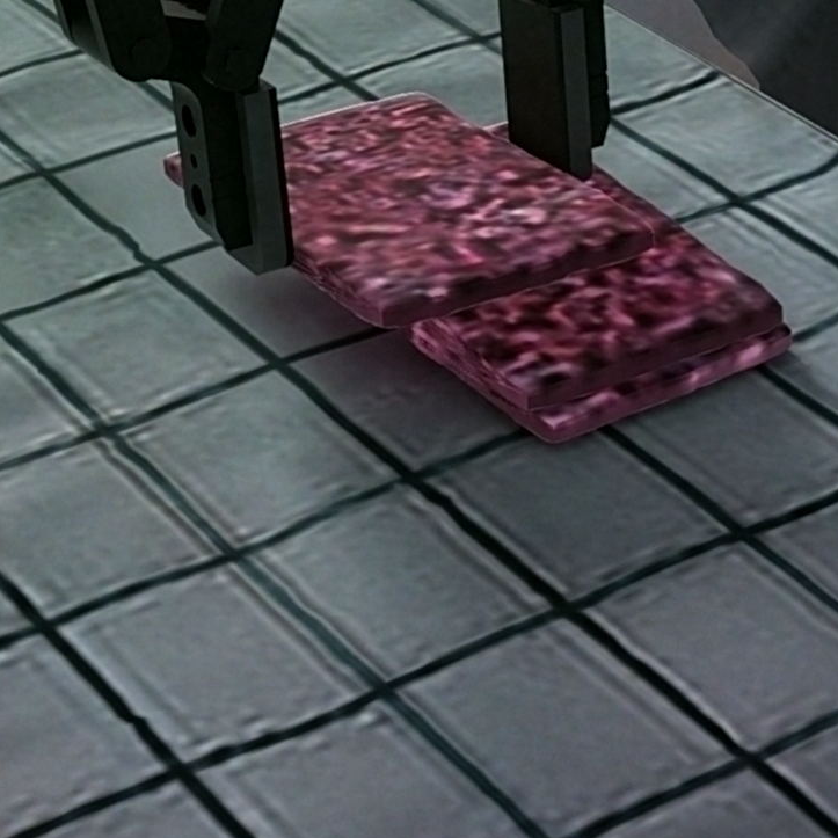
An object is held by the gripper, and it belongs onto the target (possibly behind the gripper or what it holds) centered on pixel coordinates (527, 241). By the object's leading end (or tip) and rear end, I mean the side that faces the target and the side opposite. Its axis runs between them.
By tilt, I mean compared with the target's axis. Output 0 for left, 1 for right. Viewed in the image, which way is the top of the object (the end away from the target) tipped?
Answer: 0

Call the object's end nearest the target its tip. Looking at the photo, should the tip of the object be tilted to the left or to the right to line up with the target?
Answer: To the left.

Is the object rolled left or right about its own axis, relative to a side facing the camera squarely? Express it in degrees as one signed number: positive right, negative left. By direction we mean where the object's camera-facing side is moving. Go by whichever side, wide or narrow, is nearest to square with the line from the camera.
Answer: 26.2

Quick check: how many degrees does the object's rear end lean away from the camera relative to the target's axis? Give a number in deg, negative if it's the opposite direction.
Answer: 6.7

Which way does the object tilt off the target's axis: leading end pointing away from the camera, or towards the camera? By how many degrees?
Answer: Towards, 6.7°

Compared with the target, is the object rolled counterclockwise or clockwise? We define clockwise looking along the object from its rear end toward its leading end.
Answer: Clockwise

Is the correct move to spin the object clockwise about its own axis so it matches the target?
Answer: No

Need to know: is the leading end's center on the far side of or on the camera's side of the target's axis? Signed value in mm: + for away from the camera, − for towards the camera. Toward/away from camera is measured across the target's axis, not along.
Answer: -2

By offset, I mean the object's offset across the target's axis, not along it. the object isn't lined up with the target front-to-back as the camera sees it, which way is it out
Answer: forward, toward the camera

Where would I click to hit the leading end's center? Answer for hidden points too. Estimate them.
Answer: (401, 213)

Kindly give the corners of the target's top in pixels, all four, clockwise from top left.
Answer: (280, 183), (531, 111), (793, 304), (523, 394)

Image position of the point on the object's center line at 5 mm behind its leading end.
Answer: (398, 189)

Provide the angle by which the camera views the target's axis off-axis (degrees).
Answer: 60.0°

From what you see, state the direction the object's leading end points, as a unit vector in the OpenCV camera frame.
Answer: [0.09, 0.91, 0.42]

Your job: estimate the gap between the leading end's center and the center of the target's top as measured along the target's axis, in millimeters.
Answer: 8 mm

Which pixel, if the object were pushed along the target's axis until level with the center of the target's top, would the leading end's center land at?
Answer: (401, 246)

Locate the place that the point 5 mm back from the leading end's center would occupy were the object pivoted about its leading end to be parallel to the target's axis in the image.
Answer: (400, 190)
